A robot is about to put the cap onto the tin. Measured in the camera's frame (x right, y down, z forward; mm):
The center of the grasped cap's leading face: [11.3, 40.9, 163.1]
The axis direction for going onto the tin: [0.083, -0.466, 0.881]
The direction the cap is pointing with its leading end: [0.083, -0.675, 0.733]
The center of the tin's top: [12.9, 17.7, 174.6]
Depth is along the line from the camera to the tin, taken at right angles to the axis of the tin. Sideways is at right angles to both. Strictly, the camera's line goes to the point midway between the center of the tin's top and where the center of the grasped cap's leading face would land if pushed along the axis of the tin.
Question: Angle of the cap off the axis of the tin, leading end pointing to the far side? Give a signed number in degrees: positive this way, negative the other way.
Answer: -14.8
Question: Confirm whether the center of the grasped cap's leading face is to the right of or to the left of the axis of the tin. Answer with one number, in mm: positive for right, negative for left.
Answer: 0.0
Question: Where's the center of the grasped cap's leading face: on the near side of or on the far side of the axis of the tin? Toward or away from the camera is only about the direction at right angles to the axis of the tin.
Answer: Far side
